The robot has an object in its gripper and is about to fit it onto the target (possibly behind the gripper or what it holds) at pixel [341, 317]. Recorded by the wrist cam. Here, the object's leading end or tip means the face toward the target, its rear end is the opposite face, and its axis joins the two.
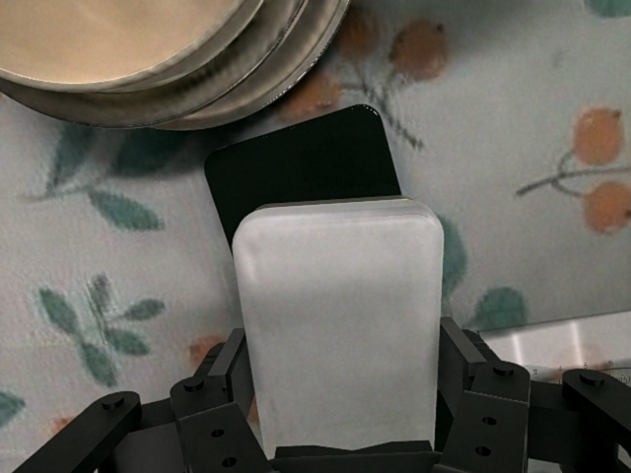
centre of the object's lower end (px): [341, 330]
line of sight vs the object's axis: 34.8°
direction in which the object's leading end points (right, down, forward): [0.01, -0.37, 0.93]
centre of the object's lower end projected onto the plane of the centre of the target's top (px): [342, 315]
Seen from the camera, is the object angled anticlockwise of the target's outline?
No
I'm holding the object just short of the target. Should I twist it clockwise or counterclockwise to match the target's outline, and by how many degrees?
Counterclockwise, 13.3 degrees.
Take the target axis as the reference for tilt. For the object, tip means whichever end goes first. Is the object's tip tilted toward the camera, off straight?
Yes.
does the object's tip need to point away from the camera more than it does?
yes
